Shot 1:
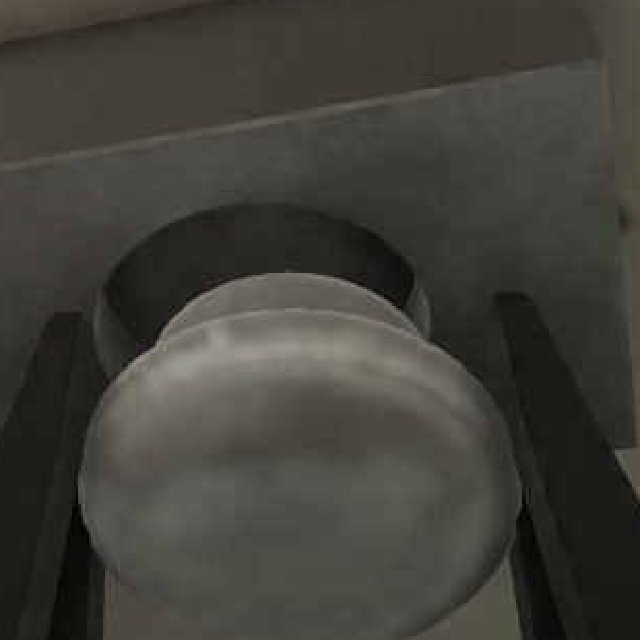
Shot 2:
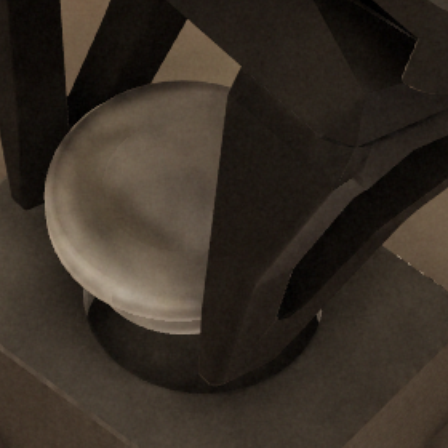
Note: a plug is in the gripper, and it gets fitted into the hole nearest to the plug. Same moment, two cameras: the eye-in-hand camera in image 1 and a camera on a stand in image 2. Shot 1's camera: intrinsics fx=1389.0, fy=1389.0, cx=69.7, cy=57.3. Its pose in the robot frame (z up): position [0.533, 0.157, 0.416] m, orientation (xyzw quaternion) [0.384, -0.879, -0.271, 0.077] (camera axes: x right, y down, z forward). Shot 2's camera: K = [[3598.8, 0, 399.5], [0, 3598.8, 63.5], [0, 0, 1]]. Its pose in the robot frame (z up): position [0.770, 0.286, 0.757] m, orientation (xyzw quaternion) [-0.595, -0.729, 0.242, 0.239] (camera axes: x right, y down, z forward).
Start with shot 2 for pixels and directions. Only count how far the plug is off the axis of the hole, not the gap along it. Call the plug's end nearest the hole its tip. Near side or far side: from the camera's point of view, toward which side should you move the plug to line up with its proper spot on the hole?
Near side
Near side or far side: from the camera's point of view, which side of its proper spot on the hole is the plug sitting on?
Far side
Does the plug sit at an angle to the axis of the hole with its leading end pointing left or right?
Right
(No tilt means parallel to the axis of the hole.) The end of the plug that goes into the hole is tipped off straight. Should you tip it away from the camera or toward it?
toward
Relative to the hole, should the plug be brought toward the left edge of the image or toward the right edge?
It should be brought toward the right edge.
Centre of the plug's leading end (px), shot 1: (289, 386)
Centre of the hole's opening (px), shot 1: (260, 334)
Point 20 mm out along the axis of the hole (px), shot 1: (268, 474)
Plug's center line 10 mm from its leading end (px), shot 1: (293, 455)
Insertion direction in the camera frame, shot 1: [0.07, -0.54, 0.84]
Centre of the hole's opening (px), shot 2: (203, 294)
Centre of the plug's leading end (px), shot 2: (185, 251)
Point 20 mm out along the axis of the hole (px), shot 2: (206, 217)
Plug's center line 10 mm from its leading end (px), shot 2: (183, 215)
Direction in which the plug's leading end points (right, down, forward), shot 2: [-0.02, 0.59, 0.81]
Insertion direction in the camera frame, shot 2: [-0.06, 0.64, 0.77]
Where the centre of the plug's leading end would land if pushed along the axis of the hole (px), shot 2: (184, 288)
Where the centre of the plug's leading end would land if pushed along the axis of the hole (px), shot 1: (284, 322)
